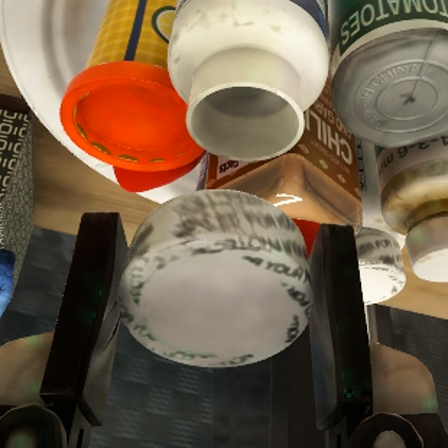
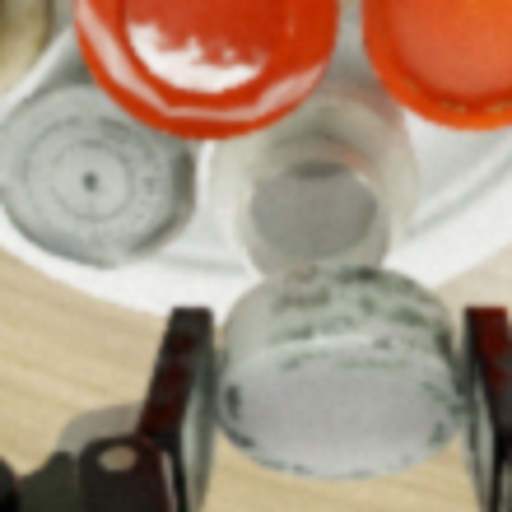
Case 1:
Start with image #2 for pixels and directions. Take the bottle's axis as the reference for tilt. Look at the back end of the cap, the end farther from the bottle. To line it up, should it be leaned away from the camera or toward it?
Toward it
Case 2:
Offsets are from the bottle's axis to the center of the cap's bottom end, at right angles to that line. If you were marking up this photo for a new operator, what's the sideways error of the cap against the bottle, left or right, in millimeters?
Right, 4 mm
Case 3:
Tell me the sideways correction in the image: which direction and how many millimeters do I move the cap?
Left, 4 mm
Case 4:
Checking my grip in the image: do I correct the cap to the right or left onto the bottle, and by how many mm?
Left, 4 mm
